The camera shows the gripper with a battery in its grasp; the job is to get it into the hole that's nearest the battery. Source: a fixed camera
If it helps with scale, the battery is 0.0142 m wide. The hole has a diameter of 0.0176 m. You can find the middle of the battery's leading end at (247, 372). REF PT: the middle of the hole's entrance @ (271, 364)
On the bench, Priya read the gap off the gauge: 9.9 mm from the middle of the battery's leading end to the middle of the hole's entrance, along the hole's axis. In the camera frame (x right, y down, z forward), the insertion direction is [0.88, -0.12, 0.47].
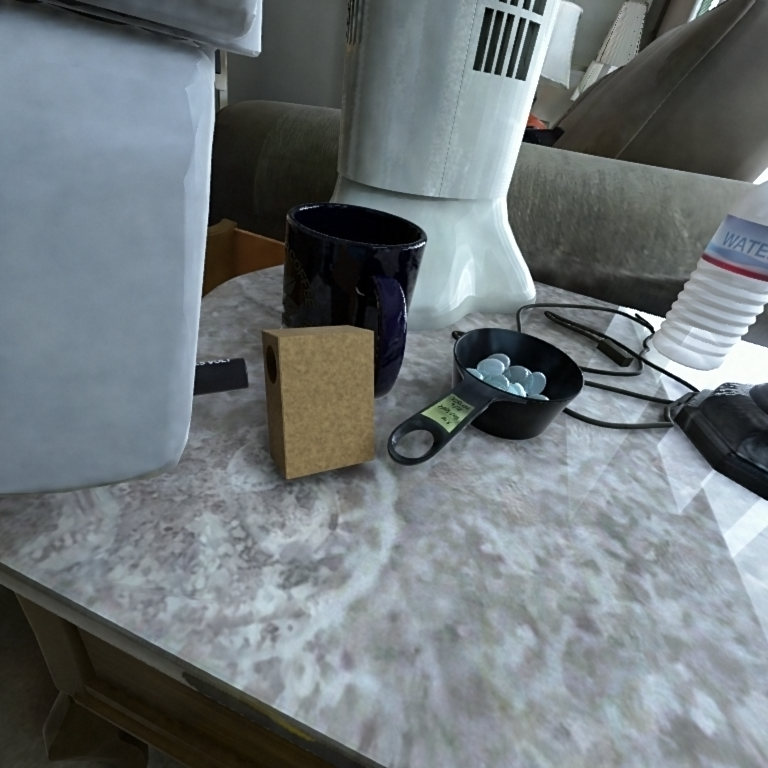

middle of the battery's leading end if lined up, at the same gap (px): (248, 366)
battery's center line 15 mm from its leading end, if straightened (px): (211, 376)
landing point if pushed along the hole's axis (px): (269, 370)
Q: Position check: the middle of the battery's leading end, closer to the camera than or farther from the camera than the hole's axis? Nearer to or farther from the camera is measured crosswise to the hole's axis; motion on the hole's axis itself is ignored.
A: farther
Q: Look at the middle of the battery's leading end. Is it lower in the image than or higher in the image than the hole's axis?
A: lower
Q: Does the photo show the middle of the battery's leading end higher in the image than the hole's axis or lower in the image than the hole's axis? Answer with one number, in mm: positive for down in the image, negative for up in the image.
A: +2.6
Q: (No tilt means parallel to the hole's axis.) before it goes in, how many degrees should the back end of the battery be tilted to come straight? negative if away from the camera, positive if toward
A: +7°
